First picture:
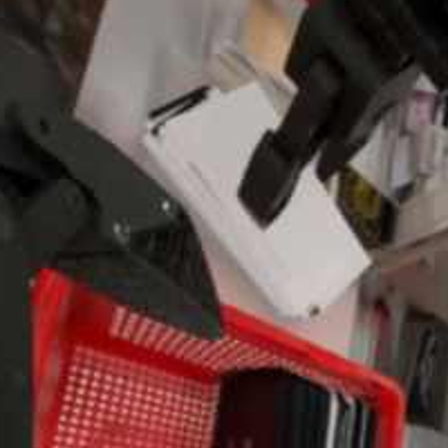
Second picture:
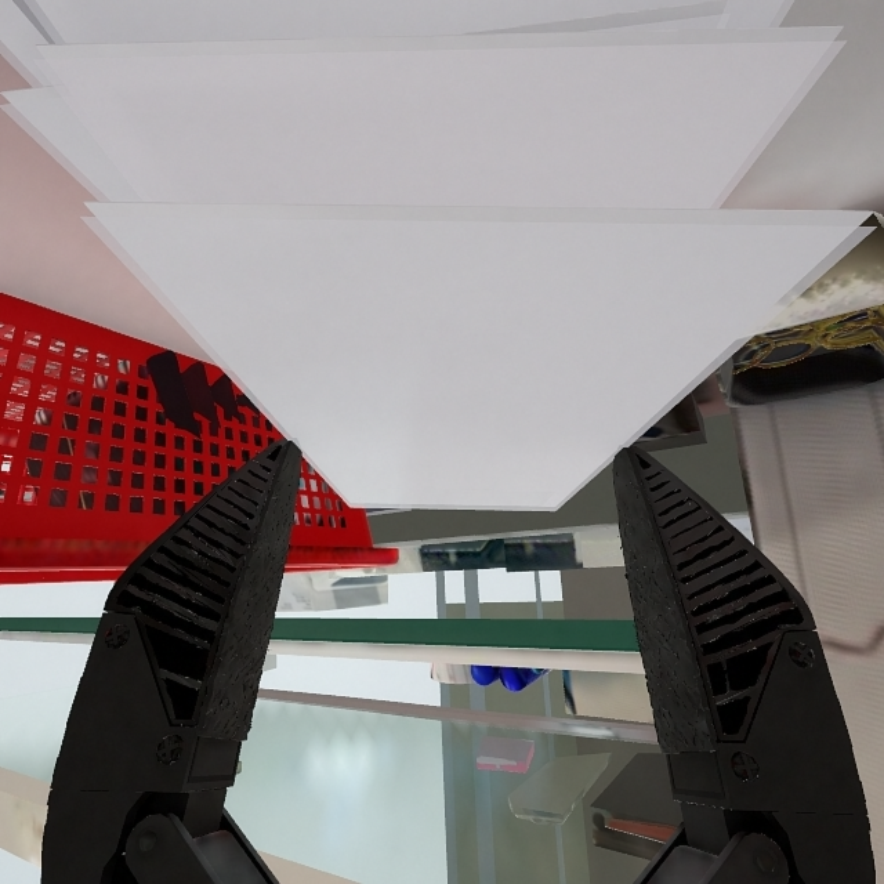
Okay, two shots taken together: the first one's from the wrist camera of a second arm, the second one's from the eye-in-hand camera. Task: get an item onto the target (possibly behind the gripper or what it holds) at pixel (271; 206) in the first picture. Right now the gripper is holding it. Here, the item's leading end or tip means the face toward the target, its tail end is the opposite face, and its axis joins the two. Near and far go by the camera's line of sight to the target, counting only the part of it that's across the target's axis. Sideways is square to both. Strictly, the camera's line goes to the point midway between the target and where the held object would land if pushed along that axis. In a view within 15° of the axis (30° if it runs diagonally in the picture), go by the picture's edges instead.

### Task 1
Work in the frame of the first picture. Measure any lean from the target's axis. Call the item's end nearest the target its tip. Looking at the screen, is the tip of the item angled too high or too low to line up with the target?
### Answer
Too low

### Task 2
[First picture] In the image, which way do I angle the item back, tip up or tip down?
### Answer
Tip up

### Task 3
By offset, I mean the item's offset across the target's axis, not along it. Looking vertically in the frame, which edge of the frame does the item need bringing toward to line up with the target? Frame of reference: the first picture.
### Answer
The top edge

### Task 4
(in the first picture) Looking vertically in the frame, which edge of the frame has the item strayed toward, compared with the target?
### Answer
The bottom edge

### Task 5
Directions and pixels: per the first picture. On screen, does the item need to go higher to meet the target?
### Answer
Yes

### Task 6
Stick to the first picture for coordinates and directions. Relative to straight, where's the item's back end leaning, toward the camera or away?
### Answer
It's leaning toward the camera.

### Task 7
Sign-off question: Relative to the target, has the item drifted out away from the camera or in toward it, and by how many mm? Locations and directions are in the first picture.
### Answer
Out away from the camera, 4 mm

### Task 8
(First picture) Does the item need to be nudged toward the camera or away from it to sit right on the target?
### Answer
Toward it
